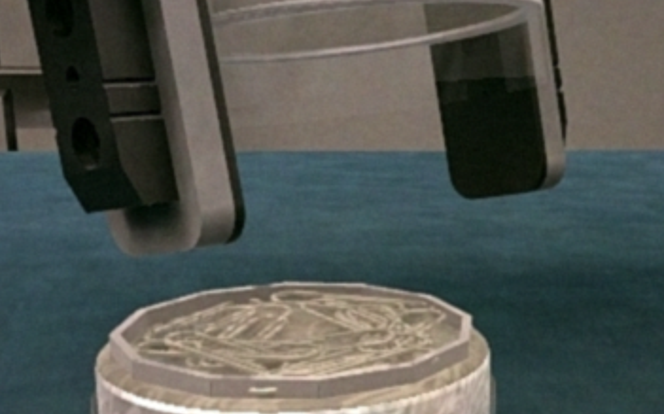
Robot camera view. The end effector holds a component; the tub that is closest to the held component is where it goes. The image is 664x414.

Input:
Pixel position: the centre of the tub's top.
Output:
(299, 324)
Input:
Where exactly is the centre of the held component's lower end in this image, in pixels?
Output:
(354, 105)
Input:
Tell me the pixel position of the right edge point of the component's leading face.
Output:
(548, 82)
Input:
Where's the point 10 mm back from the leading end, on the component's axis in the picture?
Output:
(344, 38)
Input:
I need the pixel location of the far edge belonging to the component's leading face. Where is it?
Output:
(354, 115)
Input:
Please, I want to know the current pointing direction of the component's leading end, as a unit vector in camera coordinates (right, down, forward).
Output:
[0.13, 0.98, 0.16]
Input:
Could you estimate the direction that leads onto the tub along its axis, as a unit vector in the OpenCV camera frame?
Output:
[-0.04, 0.96, 0.28]
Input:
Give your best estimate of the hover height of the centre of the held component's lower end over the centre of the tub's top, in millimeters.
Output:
33
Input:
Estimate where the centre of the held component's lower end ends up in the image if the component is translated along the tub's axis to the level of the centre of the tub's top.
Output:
(358, 313)
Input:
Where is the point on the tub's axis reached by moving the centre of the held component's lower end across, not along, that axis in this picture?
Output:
(291, 107)
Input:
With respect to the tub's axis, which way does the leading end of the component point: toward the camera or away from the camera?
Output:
Toward
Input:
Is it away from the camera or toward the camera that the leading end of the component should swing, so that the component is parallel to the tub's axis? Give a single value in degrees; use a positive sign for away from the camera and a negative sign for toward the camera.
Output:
9
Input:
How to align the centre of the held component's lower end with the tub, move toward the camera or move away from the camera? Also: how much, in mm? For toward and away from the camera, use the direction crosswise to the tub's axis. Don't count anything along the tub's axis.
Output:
5 mm toward
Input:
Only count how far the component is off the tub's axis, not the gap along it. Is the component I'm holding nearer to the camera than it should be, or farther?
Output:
It's farther than it should be.
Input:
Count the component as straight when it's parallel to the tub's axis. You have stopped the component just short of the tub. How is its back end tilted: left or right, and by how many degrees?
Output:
Left, 8°
